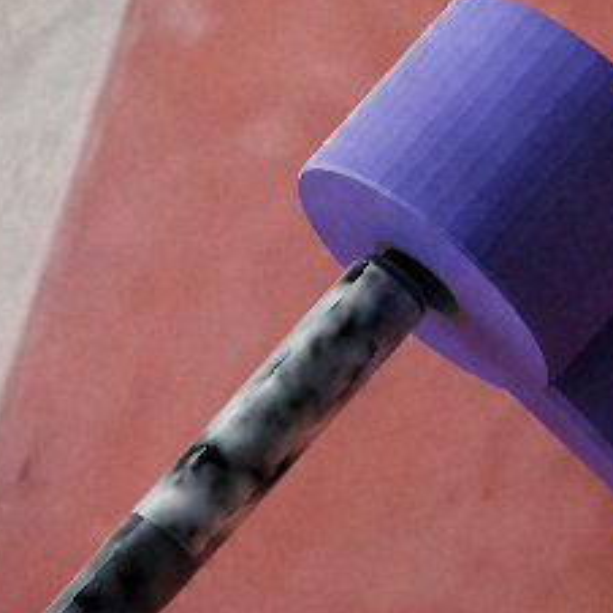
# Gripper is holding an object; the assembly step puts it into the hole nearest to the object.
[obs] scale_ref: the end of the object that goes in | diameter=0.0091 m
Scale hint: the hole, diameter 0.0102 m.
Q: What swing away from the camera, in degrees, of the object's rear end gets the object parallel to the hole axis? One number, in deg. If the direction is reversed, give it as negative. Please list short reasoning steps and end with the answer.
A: If it were straight, the object would be seen about 73° from end-on
It's seen about 73° from end-on
Its rear end leans 73 - 73 = 0°
Final answer: 0

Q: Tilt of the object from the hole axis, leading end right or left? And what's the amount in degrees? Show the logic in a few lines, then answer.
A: Leading end at (398, 279)
30 mm back along its center line: (211, 488)
If it were straight, that would be at (211, 489)
The difference has a component of 0.8 px left
At about 9.79 px/mm, that's 0.8 / 9.79 = 0.1 mm
Its rear end leans asin(0.1 / 30) = 0° that way
Final answer: 0°

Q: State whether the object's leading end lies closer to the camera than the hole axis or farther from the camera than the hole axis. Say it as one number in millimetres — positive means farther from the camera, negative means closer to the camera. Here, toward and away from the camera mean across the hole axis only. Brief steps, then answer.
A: Leading end at (398, 279), hole at (421, 282)
Gap along the axis ≈ 1.2 mm
Pushed straight in, it lands at (405, 271)
Its miss has a component of 2.1 px farther from the camera
Scale that way ≈ 2.78 px/mm
Offset = 2.1 / 2.78 = 0.8 mm
Final answer: 0.8

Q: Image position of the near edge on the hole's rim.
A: (431, 271)

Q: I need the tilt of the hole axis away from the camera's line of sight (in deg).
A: 73°

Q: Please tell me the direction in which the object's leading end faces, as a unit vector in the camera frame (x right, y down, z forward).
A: [0.64, -0.71, 0.29]
